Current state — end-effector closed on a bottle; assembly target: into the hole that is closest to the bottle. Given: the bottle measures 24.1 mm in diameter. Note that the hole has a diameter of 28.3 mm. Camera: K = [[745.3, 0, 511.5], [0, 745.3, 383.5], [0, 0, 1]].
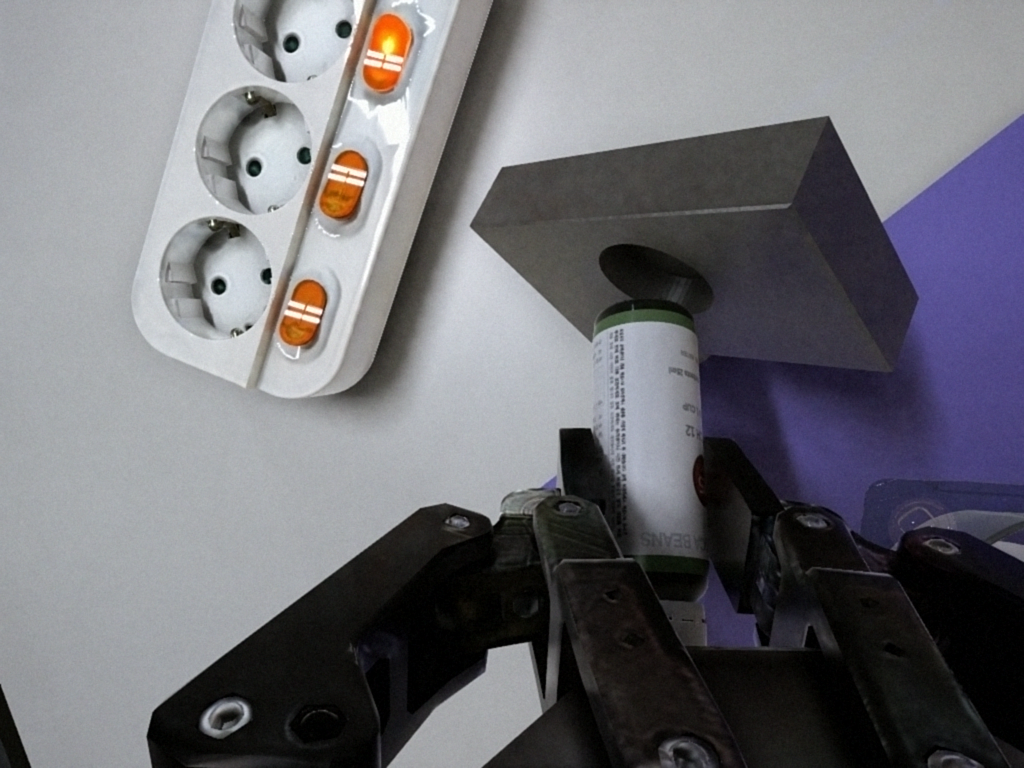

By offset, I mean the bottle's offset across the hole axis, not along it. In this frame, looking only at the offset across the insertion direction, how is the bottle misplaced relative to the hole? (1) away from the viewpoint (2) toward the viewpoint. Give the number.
1
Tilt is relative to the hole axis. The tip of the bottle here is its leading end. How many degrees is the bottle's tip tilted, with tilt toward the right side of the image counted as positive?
-23.7°
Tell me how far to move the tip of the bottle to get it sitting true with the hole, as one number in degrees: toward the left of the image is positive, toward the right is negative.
-23.7°
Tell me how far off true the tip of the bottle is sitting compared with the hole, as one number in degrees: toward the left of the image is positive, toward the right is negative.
23.7°
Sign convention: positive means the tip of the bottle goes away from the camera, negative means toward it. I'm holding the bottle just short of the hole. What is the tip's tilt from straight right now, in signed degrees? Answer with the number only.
4.0
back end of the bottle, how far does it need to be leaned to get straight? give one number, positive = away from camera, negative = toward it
+4.0°
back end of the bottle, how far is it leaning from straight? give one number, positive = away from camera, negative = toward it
-4.0°
